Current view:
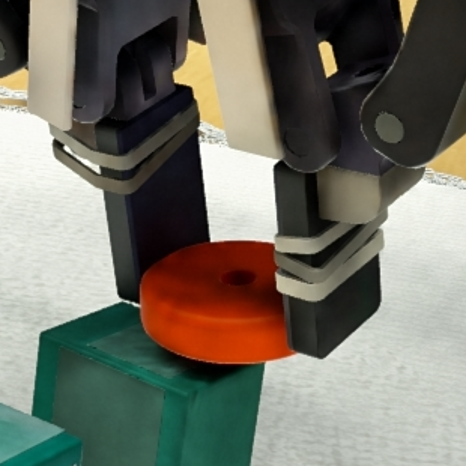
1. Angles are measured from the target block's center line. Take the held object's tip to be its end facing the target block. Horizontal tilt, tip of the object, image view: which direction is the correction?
Left
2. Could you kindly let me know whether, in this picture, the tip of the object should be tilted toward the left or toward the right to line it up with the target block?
The tip should be tilted toward the left.
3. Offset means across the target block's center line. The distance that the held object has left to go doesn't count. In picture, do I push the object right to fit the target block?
No
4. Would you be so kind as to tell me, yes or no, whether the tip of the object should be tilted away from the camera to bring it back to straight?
No
